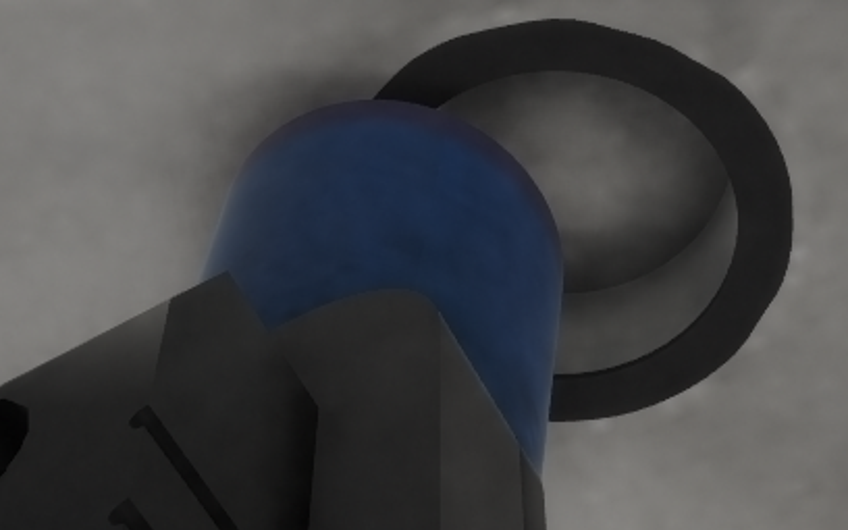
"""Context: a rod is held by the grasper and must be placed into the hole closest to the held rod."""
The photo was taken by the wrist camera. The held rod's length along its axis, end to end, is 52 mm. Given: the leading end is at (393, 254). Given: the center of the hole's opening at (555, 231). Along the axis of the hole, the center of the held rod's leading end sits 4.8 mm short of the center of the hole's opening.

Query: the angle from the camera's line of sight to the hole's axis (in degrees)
30
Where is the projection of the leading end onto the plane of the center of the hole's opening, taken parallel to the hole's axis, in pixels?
(403, 202)
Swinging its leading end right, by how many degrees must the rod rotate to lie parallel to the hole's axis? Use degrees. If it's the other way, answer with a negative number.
-1
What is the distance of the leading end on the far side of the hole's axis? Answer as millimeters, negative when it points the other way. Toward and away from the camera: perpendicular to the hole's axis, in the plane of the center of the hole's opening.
-0.4
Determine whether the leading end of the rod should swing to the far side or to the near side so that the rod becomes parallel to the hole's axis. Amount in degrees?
1° to the far side
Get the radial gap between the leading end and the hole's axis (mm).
7.4
